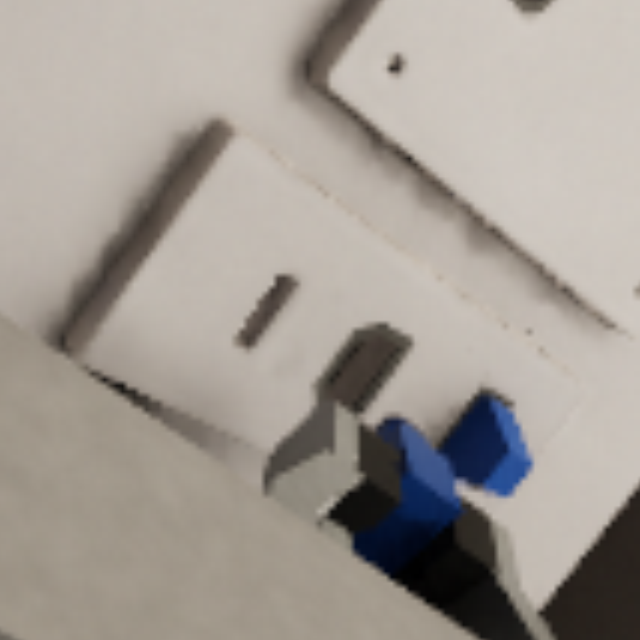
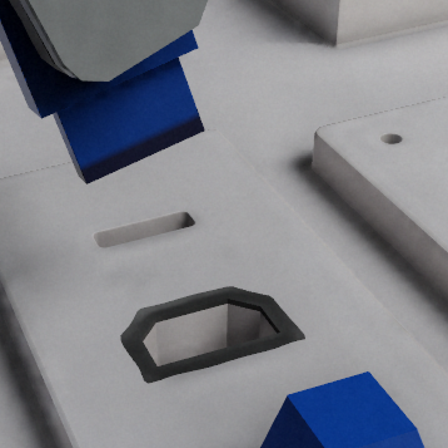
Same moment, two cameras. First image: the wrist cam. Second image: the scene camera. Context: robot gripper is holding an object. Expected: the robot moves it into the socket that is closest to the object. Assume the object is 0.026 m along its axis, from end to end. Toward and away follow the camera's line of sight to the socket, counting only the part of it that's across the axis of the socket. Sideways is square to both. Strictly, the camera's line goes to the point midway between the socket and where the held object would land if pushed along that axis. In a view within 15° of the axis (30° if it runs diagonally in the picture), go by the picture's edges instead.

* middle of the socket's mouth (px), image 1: (359, 372)
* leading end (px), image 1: (378, 450)
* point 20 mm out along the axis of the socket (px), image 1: (406, 420)
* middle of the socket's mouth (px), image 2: (206, 327)
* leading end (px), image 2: (138, 152)
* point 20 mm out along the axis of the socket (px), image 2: (205, 209)
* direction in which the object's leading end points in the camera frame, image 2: [0.38, 0.86, 0.34]
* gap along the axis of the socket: 26 mm
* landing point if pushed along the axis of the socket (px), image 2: (146, 310)
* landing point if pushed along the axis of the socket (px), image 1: (317, 383)
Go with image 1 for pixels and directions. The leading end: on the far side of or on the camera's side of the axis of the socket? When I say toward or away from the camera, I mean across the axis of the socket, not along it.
camera's side
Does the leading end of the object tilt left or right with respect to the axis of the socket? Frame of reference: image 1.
right
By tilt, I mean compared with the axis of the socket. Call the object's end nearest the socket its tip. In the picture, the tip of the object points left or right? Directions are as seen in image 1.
right
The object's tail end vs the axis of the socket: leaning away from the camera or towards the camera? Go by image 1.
towards
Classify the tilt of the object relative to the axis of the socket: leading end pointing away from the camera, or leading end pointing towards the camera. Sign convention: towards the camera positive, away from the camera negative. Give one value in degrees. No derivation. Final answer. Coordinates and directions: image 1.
-17
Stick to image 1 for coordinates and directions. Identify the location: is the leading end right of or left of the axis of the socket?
left
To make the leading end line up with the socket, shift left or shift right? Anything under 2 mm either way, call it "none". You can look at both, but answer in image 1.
right
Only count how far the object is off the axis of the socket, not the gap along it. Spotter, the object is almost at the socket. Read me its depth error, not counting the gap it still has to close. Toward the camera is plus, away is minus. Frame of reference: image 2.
-4 mm
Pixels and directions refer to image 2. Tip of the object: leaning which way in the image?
Right
